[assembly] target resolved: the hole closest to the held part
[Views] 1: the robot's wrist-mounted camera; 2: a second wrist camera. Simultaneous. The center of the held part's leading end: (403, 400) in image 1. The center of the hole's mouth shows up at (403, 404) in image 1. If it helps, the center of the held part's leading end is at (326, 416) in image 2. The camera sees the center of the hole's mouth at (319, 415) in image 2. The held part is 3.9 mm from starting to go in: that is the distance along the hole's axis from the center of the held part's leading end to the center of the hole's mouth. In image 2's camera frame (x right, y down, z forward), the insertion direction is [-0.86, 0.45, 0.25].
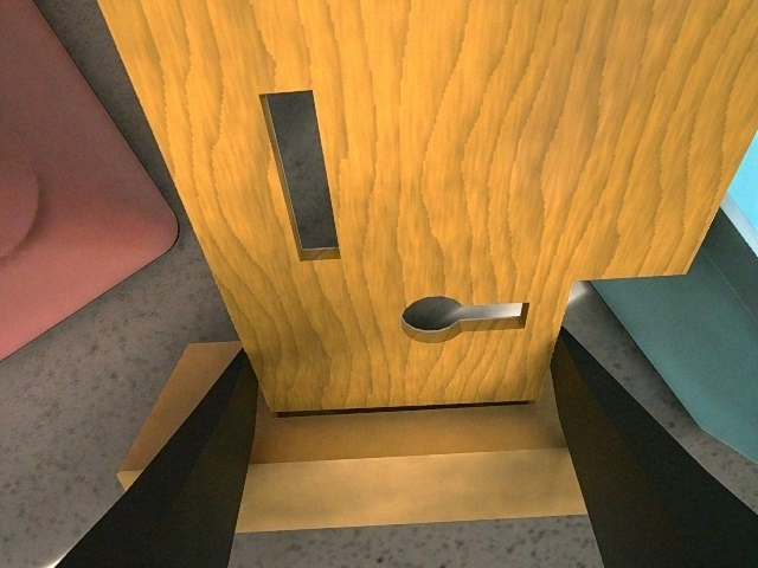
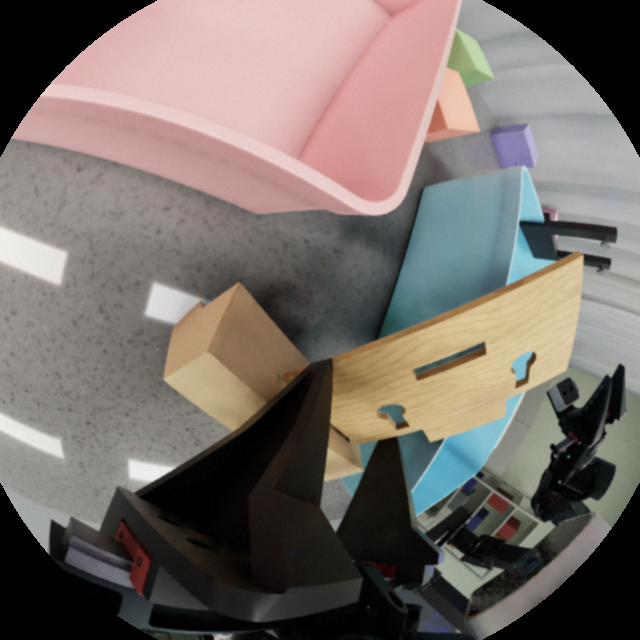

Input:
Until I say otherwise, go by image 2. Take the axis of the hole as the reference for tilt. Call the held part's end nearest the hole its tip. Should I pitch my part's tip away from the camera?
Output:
No.
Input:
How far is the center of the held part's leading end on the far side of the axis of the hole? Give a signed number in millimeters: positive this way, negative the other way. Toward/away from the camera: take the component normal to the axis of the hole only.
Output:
-1
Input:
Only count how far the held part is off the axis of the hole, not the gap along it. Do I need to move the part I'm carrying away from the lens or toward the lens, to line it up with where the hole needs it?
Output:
I need to move it away from the lens.
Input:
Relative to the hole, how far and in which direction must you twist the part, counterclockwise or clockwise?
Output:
Twist it 2° counterclockwise.
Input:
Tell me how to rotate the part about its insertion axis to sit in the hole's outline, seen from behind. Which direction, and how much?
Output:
Counterclockwise, 2 degrees
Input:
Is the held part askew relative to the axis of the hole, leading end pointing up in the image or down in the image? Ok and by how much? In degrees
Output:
6 deg up
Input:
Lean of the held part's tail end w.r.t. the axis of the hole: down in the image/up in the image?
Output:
down
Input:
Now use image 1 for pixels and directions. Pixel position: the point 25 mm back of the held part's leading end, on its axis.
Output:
(398, 337)
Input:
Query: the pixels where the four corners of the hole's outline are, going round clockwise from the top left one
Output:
(274, 405), (530, 391), (536, 403), (271, 418)
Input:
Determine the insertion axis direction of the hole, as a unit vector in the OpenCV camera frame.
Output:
[0.05, 0.86, 0.51]
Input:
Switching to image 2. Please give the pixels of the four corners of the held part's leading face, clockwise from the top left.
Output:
(284, 373), (356, 439), (356, 444), (282, 380)
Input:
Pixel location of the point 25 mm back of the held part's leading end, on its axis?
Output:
(371, 405)
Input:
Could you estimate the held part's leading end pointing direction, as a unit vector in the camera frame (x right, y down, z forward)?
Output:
[-0.84, 0.37, 0.40]
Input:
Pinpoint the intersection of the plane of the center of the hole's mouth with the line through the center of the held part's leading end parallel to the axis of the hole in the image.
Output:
(319, 418)
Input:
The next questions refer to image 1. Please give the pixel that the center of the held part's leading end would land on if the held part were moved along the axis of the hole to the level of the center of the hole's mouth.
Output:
(403, 410)
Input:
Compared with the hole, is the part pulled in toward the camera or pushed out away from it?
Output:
Pulled in
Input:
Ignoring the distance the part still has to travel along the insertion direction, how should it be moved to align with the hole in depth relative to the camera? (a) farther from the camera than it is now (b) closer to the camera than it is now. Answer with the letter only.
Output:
a
